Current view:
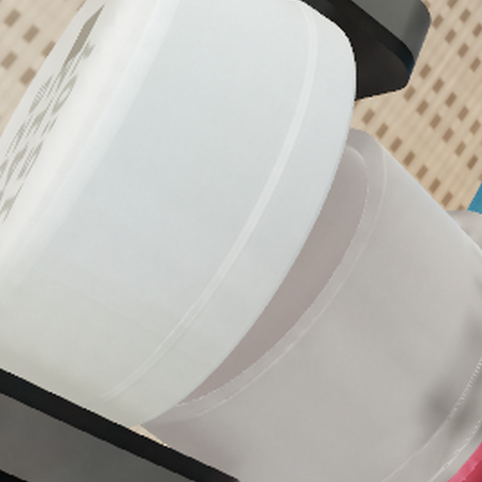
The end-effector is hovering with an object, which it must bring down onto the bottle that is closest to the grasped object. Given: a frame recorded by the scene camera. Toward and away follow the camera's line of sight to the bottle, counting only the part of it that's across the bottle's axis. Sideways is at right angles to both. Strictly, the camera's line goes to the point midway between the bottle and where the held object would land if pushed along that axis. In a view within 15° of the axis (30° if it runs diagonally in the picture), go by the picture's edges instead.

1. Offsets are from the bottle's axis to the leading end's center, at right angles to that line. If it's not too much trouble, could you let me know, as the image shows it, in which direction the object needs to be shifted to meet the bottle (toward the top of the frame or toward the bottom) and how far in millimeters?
Toward the bottom of the frame, 1 mm
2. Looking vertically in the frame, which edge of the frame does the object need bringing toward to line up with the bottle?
The bottom edge
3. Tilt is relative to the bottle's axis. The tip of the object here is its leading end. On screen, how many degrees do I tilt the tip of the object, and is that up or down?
10°, down
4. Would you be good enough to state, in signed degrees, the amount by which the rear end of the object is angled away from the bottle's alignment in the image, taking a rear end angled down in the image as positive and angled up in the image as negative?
+10°
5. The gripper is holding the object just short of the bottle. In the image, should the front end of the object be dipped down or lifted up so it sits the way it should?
down
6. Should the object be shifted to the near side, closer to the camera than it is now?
No
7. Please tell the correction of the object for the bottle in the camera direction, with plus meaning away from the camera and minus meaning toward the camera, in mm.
+1 mm
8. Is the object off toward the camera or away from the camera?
toward the camera
